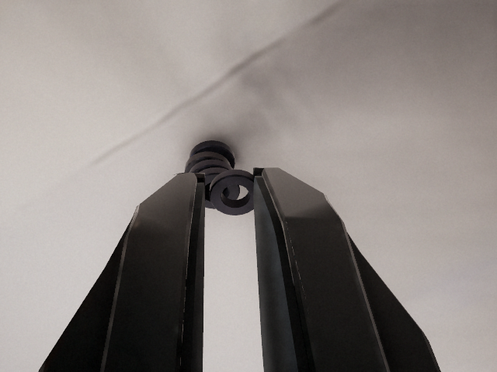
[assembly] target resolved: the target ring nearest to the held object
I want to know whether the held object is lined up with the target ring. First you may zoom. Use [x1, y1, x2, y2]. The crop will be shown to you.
[140, 110, 310, 280]
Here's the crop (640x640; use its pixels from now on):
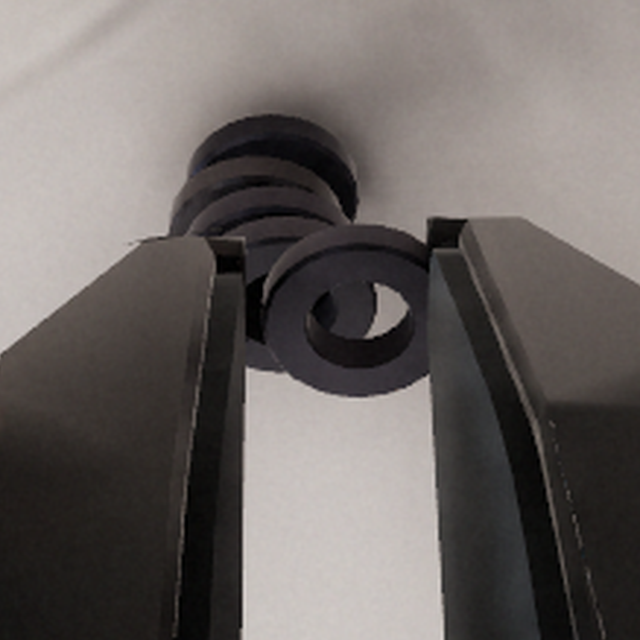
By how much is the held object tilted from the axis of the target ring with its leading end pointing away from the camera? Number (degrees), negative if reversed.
4.2
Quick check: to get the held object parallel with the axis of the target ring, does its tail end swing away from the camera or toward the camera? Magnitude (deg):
away, 4.2 degrees
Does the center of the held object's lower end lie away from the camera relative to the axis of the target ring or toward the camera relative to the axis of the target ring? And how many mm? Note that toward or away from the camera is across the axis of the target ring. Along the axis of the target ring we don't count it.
toward, 3 mm
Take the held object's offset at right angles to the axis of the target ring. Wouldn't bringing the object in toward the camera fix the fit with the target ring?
No
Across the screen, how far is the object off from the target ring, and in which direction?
4 mm to the right
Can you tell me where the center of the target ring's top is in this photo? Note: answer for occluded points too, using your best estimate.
[286, 310]
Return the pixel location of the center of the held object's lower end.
[358, 299]
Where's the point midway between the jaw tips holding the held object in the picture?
[360, 263]
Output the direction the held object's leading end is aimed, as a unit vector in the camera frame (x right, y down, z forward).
[-0.05, -0.60, 0.80]
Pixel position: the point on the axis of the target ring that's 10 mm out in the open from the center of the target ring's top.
[291, 450]
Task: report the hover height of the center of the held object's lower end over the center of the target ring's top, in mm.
3 mm
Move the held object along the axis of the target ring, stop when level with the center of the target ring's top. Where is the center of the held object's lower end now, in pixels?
[355, 255]
